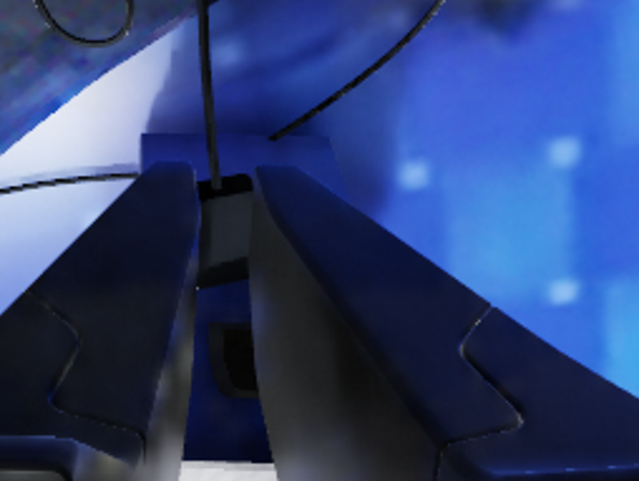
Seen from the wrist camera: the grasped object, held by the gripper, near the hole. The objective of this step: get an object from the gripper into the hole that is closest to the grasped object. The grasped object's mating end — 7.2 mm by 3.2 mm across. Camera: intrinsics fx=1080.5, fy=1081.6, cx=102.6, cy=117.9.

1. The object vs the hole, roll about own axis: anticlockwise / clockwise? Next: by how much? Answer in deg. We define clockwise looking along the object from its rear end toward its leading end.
21 deg anticlockwise

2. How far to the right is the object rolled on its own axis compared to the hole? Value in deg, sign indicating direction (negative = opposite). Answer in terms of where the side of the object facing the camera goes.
+21

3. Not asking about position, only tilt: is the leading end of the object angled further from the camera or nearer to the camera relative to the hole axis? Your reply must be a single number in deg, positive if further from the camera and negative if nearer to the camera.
-1

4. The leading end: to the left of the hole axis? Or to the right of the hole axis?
Left

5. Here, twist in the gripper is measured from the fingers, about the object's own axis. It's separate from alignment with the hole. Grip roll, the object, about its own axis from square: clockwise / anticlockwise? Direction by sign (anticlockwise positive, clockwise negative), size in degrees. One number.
+22

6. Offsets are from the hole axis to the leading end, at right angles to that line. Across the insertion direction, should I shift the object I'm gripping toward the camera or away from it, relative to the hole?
I should shift it toward the camera.

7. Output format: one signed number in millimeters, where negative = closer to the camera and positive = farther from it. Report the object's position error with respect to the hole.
5.0

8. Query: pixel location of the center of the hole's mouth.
(289, 360)

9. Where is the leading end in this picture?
(219, 277)

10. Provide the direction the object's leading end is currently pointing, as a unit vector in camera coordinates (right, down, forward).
[-0.01, 0.88, 0.47]

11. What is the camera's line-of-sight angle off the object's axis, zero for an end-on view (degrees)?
54

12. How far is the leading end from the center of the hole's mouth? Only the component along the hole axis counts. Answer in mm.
5.3 mm

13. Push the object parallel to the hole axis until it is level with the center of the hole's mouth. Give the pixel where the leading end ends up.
(216, 318)

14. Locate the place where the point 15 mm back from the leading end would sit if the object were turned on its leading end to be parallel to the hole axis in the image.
(229, 150)

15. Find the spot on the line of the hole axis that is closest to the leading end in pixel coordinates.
(294, 318)
